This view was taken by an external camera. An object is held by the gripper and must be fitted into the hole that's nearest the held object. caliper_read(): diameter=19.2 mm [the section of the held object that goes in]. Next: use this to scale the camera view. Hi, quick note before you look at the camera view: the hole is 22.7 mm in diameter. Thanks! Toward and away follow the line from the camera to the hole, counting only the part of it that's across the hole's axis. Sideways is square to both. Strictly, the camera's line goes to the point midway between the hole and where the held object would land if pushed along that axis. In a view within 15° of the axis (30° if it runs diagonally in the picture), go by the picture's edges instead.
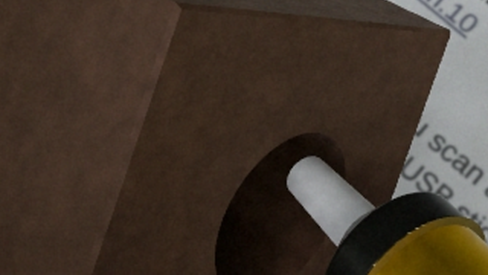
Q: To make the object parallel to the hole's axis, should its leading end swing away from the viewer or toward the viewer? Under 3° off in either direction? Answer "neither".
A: Toward

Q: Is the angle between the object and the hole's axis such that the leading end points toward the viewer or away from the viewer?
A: Away

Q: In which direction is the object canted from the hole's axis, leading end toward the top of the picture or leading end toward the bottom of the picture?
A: Up

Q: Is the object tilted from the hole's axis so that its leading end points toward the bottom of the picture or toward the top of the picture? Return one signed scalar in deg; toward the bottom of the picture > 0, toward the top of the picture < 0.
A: -11

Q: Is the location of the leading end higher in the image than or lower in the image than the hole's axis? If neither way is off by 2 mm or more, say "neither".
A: Higher

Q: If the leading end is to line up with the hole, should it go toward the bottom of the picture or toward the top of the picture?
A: Down

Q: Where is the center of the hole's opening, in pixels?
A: (283, 215)

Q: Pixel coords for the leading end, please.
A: (303, 173)

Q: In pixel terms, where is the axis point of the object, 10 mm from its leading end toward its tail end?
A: (349, 219)

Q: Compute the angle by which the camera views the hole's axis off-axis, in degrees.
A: 56°

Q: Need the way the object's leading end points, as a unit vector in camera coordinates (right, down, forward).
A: [-0.62, -0.44, 0.65]

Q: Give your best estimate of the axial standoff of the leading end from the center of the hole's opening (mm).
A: 1.1 mm

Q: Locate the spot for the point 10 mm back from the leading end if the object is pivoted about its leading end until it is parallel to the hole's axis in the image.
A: (362, 208)

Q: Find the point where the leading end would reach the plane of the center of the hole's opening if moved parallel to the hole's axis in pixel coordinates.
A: (297, 169)

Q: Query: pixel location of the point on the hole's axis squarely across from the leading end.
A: (289, 219)

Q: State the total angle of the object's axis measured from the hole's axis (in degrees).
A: 12°
